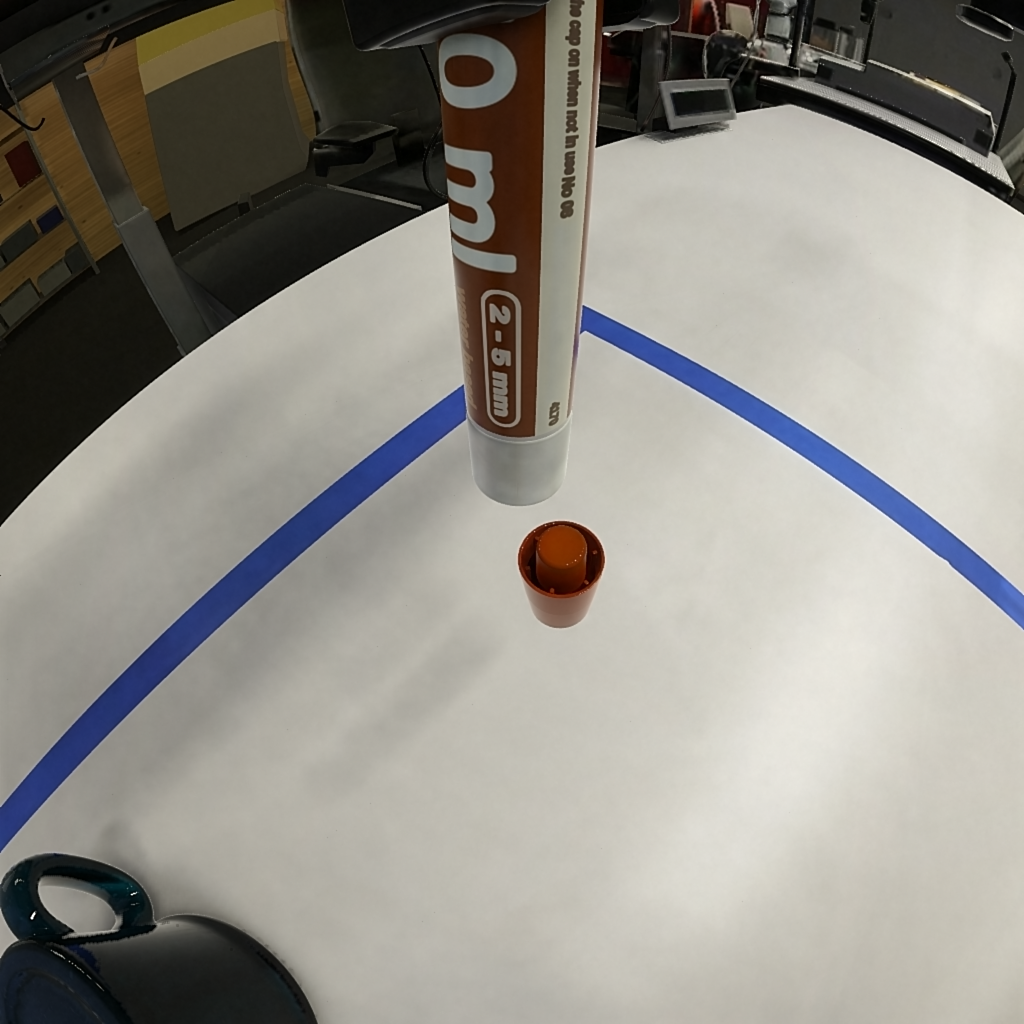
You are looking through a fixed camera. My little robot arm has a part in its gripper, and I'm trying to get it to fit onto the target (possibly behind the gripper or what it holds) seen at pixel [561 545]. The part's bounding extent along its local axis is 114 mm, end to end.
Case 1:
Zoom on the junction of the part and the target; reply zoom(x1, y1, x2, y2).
zoom(340, 340, 720, 720)
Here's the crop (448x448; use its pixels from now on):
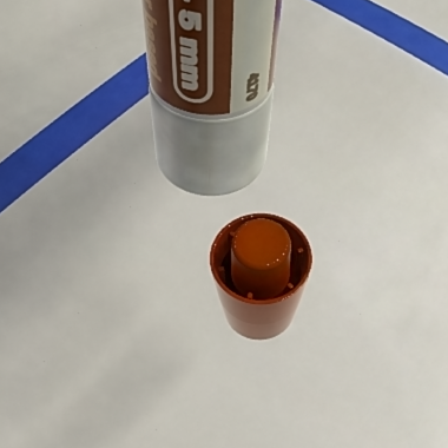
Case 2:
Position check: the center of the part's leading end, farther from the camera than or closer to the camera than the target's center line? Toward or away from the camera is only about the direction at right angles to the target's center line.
Farther
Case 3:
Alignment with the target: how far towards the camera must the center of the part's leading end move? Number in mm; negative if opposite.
9
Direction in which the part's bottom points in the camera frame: [0.01, 0.59, 0.81]
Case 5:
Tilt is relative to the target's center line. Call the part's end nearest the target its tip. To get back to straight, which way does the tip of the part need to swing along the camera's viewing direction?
Away from the camera
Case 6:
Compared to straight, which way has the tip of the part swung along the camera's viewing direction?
Toward the camera
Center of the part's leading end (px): (211, 152)
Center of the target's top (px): (261, 241)
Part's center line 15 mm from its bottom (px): (211, 83)
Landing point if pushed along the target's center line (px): (215, 197)
